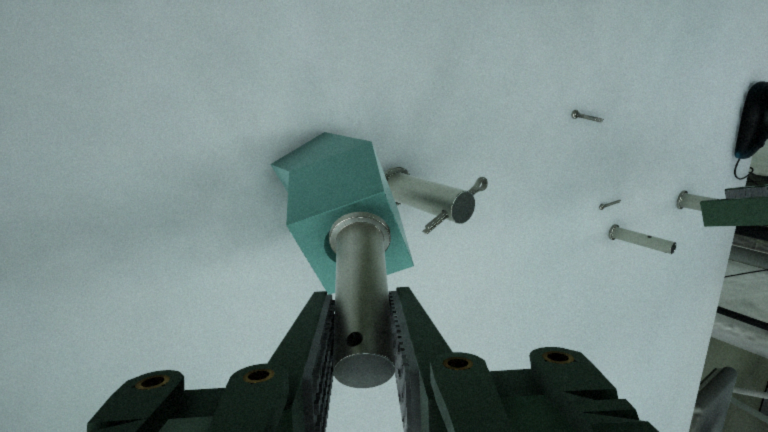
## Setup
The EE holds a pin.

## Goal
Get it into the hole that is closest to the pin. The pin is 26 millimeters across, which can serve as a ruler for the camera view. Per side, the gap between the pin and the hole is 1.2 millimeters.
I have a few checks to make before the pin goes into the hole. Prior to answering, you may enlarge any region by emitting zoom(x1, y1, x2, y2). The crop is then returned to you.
zoom(170, 72, 530, 432)
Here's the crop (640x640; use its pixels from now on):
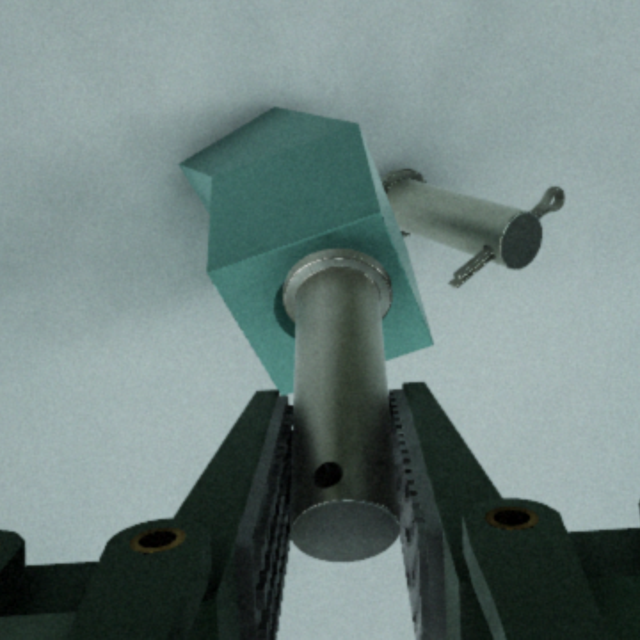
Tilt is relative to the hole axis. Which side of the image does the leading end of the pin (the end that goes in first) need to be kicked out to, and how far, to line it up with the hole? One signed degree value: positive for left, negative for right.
4°
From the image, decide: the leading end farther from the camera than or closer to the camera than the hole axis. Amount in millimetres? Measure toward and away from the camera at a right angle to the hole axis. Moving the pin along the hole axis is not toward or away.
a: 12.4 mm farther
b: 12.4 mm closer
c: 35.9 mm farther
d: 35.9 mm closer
b
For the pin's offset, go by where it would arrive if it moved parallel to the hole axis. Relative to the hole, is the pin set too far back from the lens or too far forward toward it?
Too far forward toward the lens, 12.4 mm.
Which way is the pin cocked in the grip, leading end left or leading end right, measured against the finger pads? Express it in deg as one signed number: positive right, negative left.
0
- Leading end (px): [337, 290]
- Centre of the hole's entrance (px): [329, 305]
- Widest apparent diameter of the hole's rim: 110 px
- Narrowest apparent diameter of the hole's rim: 83 px
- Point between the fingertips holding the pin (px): [343, 446]
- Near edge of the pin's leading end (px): [331, 247]
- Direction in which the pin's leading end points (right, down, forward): [-0.06, -0.61, 0.79]
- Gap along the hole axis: 9.5 mm
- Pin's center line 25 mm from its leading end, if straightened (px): [348, 363]
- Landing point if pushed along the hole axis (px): [334, 266]
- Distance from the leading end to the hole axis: 12.7 mm
